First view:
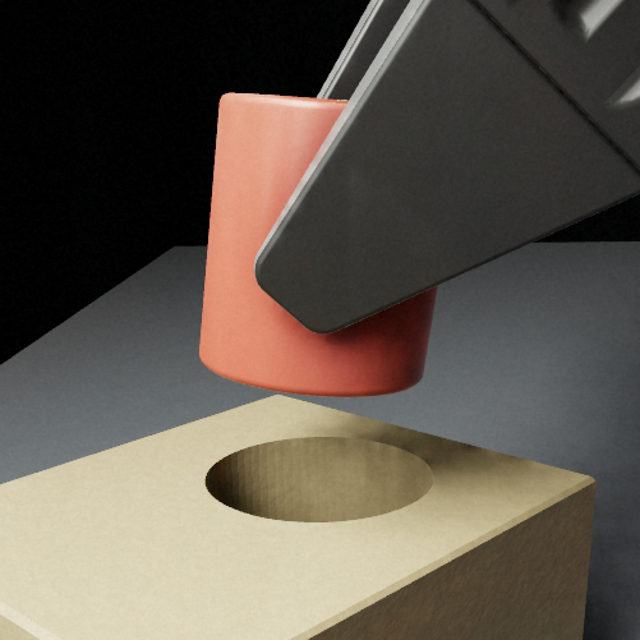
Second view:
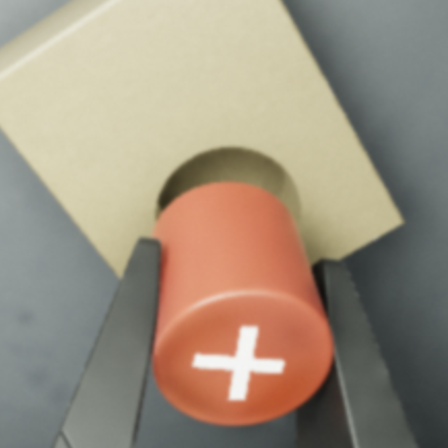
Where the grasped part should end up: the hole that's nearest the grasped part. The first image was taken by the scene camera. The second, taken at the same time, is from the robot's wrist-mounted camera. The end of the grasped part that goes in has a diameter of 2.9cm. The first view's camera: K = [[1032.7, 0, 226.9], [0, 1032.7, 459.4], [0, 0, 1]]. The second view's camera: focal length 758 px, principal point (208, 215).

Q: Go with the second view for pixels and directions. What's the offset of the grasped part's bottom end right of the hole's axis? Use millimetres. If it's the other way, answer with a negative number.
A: -2.3

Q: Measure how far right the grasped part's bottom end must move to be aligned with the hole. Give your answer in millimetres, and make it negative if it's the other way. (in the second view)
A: +2.3

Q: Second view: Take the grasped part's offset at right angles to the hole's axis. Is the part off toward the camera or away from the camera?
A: toward the camera

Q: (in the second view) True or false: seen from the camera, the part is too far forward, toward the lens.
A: True

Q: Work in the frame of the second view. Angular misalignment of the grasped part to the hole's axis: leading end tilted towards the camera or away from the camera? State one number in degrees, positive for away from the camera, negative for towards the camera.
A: -6.9

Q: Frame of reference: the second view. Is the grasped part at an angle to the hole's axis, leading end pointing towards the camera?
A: Yes
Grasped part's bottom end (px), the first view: (310, 369)
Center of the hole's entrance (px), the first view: (318, 475)
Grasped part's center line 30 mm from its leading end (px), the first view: (335, 121)
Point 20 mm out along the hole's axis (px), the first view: (316, 330)
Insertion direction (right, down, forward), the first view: [0.04, 0.94, 0.35]
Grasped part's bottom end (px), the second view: (224, 244)
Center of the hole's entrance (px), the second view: (228, 215)
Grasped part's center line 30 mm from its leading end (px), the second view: (247, 352)
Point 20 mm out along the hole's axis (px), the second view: (241, 261)
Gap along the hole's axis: 15.8 mm
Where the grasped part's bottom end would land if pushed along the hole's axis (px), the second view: (216, 209)
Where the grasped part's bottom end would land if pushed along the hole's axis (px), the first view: (312, 483)

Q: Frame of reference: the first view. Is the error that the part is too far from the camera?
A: No

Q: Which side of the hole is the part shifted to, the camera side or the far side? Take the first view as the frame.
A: The camera side, 3.1 mm.

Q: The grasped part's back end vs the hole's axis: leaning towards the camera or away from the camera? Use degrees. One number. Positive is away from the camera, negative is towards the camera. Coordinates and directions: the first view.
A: +2.3

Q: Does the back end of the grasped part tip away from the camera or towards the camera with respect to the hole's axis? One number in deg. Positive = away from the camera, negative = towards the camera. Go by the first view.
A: +2.3
